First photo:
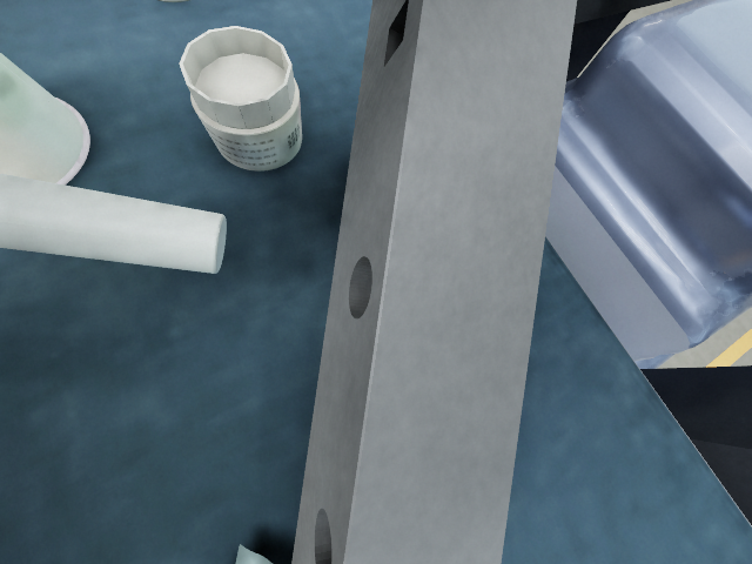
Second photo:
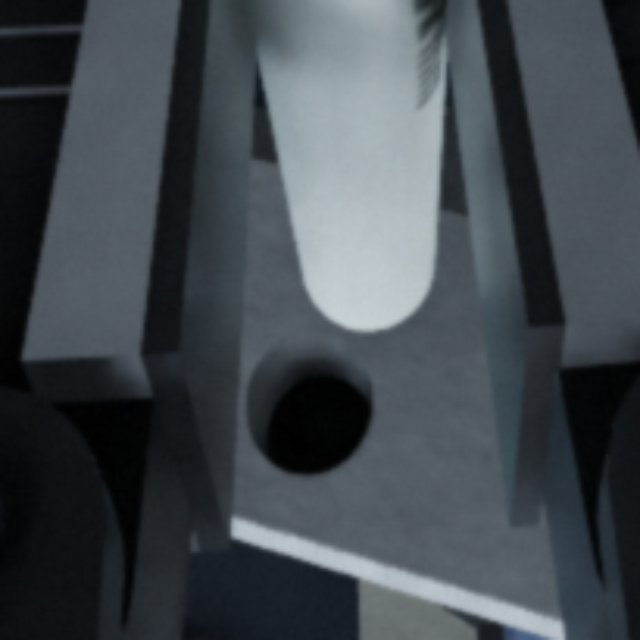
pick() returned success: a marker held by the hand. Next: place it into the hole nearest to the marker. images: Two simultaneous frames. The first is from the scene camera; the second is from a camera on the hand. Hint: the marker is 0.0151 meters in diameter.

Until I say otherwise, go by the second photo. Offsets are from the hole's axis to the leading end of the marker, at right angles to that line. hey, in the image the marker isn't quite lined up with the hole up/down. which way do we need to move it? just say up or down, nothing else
down
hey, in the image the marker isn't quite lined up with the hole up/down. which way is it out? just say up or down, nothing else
up
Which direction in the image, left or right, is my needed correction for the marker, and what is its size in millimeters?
Left, 8.5 mm
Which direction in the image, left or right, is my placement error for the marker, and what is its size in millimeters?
Right, 8.5 mm
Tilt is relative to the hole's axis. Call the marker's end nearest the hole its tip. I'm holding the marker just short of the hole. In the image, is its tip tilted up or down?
Down
